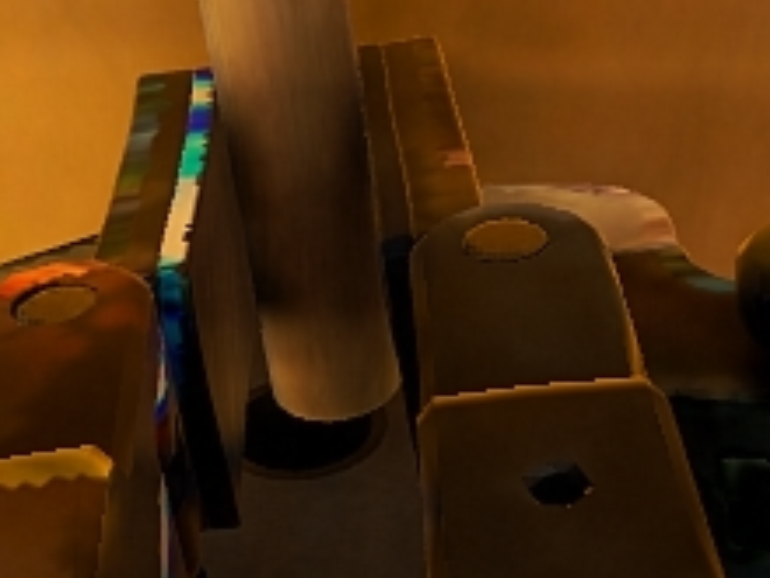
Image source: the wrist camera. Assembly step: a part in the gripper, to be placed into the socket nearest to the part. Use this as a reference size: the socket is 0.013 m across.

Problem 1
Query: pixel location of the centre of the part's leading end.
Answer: [338, 387]
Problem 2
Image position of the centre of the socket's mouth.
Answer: [301, 426]
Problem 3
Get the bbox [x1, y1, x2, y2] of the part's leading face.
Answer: [274, 351, 403, 424]
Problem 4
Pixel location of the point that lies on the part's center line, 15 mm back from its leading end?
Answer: [313, 240]
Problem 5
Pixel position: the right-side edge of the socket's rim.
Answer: [373, 418]
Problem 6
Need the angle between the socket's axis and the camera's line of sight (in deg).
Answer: 54
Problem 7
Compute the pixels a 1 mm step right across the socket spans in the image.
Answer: 11.1
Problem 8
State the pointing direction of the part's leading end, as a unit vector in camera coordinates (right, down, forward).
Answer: [0.15, 0.88, 0.46]
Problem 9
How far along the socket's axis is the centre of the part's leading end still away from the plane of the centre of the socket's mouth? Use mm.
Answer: 3.8 mm
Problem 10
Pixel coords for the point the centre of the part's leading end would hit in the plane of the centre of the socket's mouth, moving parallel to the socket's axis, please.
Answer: [341, 421]
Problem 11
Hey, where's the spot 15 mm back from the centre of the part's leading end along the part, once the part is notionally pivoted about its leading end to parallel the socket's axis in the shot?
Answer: [324, 241]
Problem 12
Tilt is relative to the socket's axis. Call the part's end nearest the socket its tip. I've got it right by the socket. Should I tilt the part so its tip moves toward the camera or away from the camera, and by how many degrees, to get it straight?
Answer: Tip away from the camera, 2°
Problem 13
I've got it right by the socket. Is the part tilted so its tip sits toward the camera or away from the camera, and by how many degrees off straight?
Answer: Tip toward the camera, 2°
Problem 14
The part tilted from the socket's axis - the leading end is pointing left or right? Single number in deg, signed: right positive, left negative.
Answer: 3
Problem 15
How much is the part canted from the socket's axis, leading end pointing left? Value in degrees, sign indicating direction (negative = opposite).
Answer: -3
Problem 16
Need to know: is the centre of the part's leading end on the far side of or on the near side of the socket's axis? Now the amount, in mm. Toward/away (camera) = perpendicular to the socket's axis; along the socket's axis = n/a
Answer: 0.0 mm
